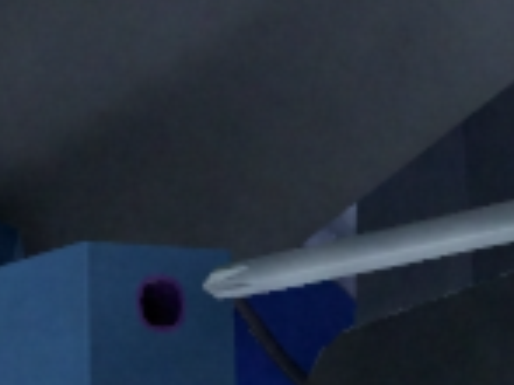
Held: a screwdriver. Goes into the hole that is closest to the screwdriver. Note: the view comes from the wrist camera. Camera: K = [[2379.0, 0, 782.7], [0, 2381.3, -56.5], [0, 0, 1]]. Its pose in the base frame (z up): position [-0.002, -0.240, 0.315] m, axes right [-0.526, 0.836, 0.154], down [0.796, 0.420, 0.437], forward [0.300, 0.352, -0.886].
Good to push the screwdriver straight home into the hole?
Yes. It's lined up and straight, so guide it straight in.
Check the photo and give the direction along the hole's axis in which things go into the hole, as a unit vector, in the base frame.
[0.78, -0.30, -0.55]
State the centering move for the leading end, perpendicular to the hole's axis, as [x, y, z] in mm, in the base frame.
[0.2, 0.7, 0.0]
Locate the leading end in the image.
(208, 285)
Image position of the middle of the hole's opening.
(161, 303)
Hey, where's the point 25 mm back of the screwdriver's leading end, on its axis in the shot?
(337, 258)
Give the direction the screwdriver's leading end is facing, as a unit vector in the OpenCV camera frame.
[-0.74, 0.22, 0.64]
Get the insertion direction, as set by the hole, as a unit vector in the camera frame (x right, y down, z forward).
[-0.75, 0.25, 0.62]
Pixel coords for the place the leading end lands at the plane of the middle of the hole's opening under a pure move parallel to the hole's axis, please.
(156, 300)
